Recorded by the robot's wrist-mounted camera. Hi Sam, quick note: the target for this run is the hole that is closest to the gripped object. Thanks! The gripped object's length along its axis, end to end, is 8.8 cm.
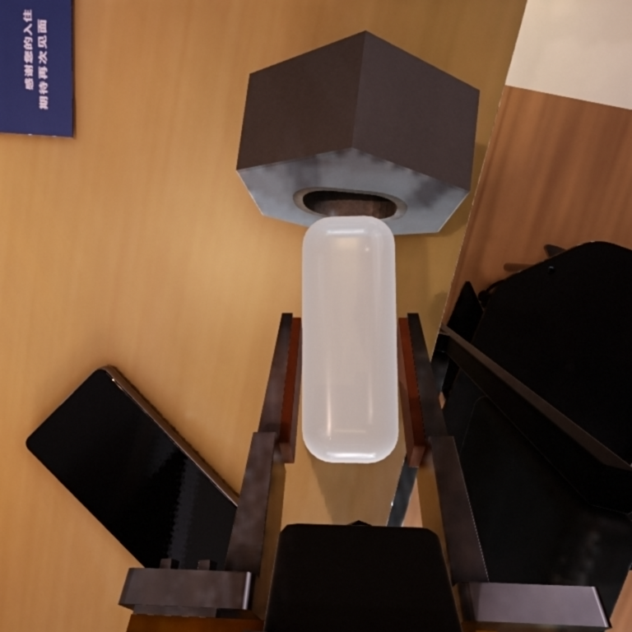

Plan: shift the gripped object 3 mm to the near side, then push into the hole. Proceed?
No. That move goes the wrong way. Swing the gripped object's rear end 7° left, pivoting on its leading end. Shift the gripped object 3 mm to the far side. Then slide it straight in.
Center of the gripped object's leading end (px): (347, 219)
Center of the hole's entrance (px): (349, 206)
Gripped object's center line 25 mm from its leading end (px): (348, 285)
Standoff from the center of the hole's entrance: 6 mm
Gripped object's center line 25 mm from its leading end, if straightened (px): (340, 284)
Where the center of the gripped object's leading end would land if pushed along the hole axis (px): (349, 203)
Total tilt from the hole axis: 7°
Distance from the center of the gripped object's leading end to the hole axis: 3 mm
